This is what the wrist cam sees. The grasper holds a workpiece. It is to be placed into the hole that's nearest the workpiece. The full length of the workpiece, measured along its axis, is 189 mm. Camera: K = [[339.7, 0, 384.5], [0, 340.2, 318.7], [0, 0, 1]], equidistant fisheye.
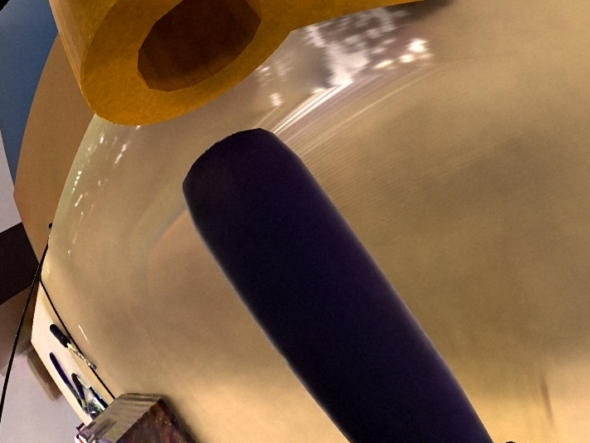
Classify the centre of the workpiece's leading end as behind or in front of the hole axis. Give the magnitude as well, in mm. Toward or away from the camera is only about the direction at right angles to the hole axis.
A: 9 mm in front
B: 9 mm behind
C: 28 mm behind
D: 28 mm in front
B
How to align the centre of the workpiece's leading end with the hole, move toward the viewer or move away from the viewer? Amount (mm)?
toward, 9 mm
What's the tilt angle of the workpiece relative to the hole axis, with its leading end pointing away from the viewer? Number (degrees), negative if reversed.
7
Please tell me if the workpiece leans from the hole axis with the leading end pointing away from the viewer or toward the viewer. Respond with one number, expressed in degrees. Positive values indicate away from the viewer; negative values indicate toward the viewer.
7
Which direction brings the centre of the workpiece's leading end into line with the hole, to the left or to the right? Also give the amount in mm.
right, 8 mm
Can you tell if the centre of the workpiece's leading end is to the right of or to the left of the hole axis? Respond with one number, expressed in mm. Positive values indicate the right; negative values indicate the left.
-8
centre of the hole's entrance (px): (201, 42)
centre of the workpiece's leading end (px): (223, 158)
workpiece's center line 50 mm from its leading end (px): (381, 381)
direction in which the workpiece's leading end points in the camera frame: [-0.57, -0.80, -0.15]
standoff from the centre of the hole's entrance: 19 mm
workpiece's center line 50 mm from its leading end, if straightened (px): (374, 371)
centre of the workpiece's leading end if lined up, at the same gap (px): (251, 114)
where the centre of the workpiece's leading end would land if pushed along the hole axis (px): (179, 89)
